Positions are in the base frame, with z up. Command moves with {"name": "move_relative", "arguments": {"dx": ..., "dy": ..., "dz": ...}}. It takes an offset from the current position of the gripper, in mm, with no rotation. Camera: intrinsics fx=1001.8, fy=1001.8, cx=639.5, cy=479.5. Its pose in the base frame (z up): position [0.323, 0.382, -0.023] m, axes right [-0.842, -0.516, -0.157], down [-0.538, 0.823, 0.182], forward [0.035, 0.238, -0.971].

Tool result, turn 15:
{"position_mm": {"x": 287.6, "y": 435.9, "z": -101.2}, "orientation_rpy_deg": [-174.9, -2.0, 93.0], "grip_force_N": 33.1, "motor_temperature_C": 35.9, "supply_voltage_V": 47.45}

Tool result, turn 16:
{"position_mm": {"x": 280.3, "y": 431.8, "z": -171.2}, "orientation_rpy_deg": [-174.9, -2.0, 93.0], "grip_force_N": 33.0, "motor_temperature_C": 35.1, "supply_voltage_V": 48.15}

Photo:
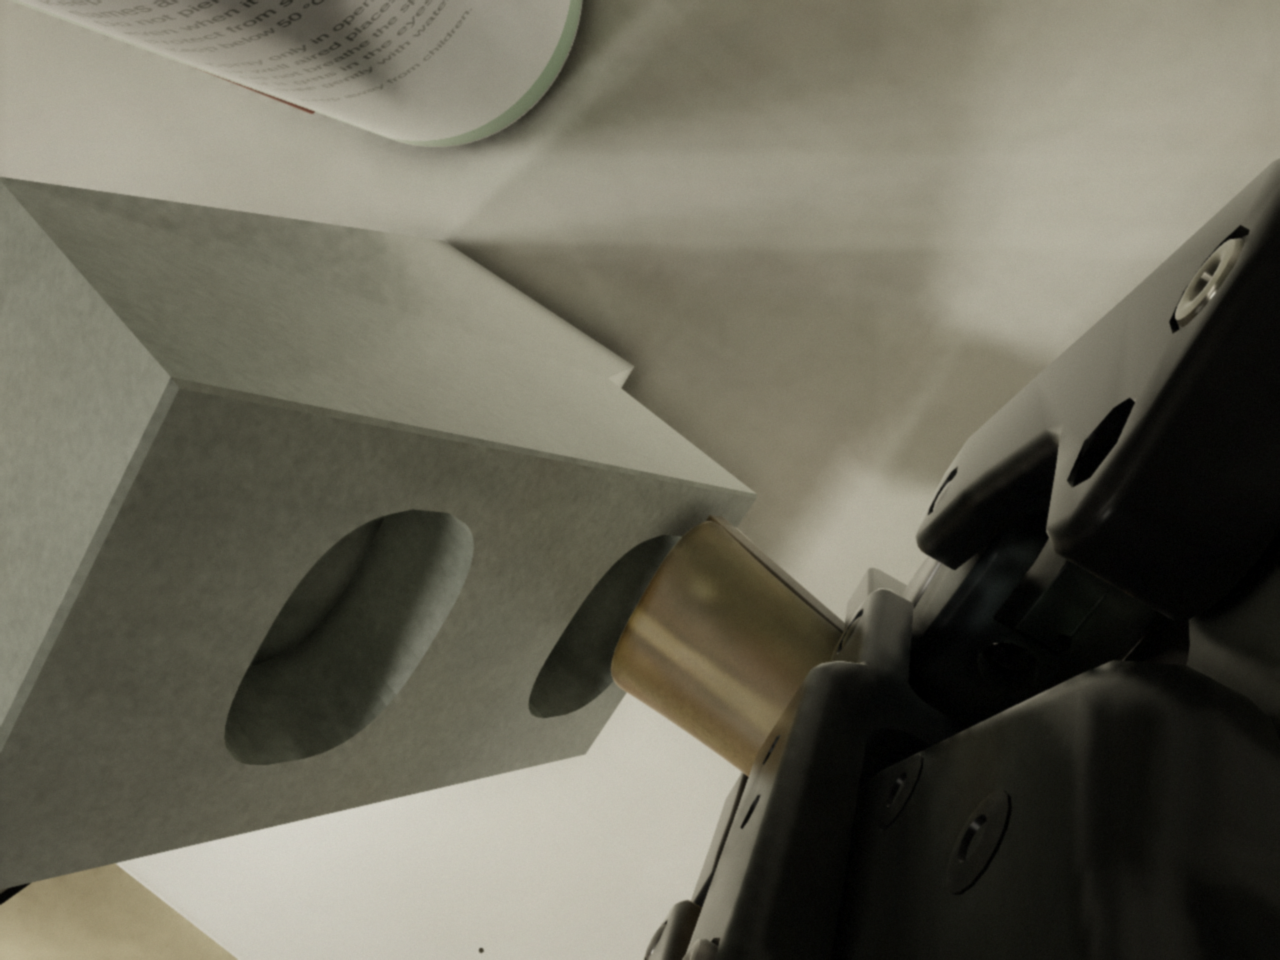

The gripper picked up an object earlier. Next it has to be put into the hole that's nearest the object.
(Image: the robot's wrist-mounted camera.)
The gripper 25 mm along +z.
{"name": "move_relative", "arguments": {"dx": 0.0, "dy": 0.0, "dz": 25.0}}
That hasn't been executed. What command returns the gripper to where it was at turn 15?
{"name": "move_relative", "arguments": {"dx": 7.3, "dy": 4.1, "dz": 70.0}}
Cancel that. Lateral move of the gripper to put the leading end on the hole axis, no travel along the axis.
{"name": "move_relative", "arguments": {"dx": 2.2, "dy": 8.8, "dz": 4.2}}
